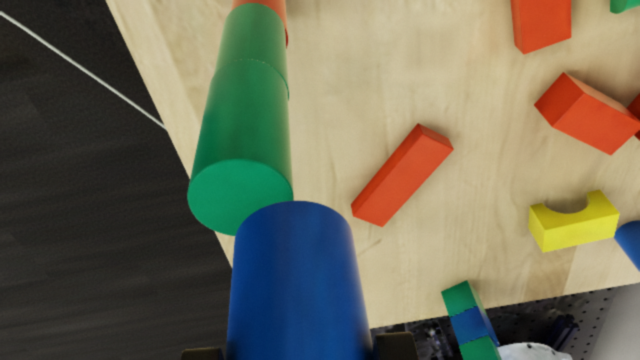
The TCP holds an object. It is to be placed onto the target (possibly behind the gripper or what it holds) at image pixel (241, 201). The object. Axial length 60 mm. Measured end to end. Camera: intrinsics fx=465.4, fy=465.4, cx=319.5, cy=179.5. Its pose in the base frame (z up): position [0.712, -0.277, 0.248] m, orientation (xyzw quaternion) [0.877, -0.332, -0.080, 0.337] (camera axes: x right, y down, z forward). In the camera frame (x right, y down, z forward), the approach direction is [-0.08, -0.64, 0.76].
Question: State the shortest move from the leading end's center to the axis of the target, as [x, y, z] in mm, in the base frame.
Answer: [-12.0, 7.7, 0.0]
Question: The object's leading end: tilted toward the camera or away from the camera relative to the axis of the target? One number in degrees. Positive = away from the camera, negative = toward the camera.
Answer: -1
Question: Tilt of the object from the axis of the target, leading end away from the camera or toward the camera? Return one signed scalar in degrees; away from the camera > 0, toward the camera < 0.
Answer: -1
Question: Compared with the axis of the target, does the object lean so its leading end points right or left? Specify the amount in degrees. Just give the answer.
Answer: 0°
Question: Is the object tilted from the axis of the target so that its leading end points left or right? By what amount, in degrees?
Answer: 0°
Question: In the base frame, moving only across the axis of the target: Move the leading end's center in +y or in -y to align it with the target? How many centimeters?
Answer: +y, 0.77 cm
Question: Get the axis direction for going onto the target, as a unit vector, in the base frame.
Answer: [0.00, 0.00, -1.00]
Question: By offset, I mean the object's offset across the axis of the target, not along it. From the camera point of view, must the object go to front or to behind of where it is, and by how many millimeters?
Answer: To behind, 2.8 mm
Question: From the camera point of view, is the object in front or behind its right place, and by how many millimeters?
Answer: In front, 2.8 mm
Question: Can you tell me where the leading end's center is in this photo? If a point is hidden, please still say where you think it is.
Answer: x=294, y=242
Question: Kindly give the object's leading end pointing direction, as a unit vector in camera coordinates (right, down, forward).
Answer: [-0.08, -0.65, 0.75]
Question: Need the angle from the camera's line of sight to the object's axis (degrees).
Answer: 48°
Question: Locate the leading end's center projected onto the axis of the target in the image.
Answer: x=238, y=250
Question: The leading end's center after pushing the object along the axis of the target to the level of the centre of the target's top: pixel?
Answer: x=291, y=194
